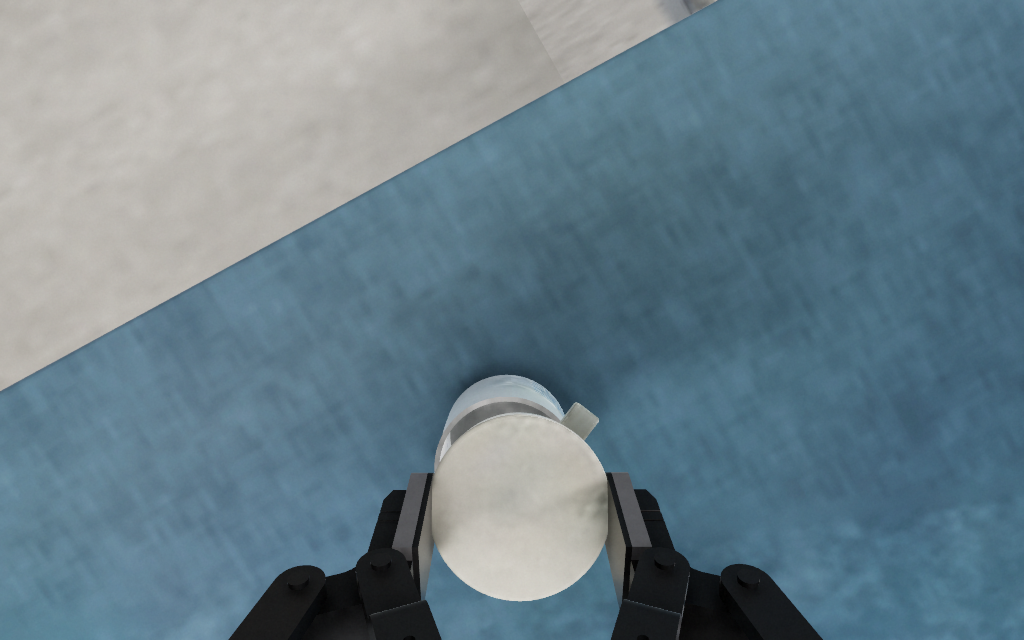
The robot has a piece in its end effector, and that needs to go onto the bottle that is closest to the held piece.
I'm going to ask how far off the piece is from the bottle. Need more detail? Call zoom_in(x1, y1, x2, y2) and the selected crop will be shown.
zoom_in(400, 320, 720, 640)
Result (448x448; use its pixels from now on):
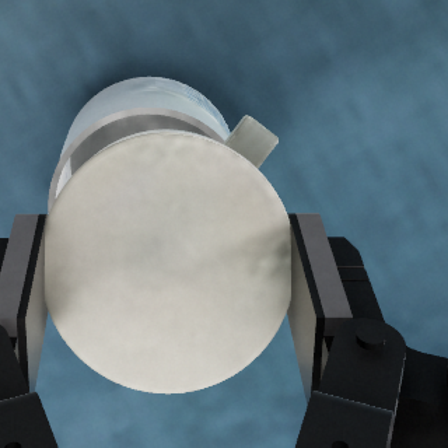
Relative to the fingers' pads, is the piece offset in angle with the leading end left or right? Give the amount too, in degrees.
0°
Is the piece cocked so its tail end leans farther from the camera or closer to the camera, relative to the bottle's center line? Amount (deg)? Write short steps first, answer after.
If it were straight, the piece would be seen about 19° from end-on
It's seen about 11° from end-on
Its tail end leans 19 - 11 = 8° closer to the camera, so its leading end points farther from the camera
Answer: Closer, 8°
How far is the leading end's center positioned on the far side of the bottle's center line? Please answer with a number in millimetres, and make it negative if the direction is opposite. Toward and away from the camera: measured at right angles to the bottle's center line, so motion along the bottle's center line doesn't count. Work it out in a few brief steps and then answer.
Leading end at (166, 244), bottle at (148, 206)
Gap along the axis ≈ 8.7 mm
Pushed straight on, it lands at (165, 232)
Its miss has a component of 26.0 px farther from the camera
Scale that way ≈ 4.08 px/mm
Offset = 26.0 / 4.08 = 6.4 mm
Answer: 6.4
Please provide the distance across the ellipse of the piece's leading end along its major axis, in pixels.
233 px
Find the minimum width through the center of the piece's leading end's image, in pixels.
228 px
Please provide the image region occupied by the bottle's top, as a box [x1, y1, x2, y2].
[47, 106, 250, 305]
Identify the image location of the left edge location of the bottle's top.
(47, 209)
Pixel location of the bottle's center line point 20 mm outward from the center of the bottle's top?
(148, 234)
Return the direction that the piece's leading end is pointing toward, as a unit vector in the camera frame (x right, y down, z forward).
[-0.01, 0.07, 1.00]
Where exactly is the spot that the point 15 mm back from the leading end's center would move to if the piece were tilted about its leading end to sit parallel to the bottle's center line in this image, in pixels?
(167, 268)
